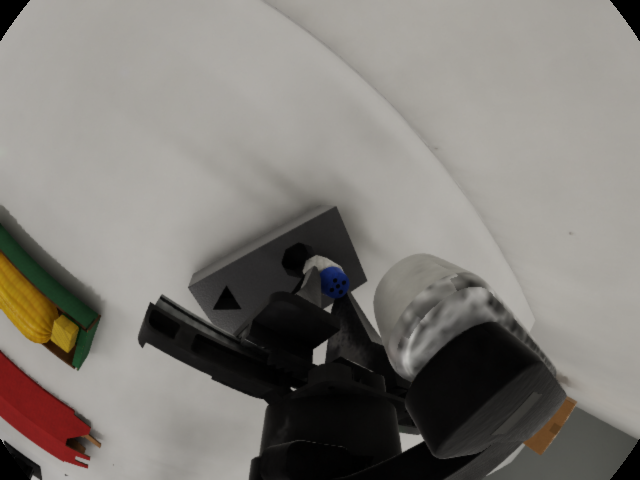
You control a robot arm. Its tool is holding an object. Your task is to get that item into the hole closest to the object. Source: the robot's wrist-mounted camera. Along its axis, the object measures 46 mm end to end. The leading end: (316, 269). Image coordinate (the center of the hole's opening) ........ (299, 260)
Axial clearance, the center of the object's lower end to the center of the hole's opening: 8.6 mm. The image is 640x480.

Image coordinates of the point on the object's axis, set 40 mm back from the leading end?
(334, 283)
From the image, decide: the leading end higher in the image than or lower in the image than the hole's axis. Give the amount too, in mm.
lower, 5.9 mm
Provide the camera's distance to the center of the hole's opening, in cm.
20.9 cm
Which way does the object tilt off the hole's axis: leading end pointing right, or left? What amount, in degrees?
right, 3°
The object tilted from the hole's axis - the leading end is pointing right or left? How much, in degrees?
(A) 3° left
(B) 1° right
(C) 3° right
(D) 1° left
C
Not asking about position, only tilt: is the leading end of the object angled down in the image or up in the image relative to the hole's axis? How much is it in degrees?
down, 2°
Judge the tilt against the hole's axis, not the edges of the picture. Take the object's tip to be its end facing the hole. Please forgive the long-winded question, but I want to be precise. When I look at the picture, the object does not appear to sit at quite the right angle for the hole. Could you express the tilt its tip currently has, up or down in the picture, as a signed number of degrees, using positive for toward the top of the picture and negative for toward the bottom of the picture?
-2°
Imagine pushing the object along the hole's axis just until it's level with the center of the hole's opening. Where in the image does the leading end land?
(313, 266)
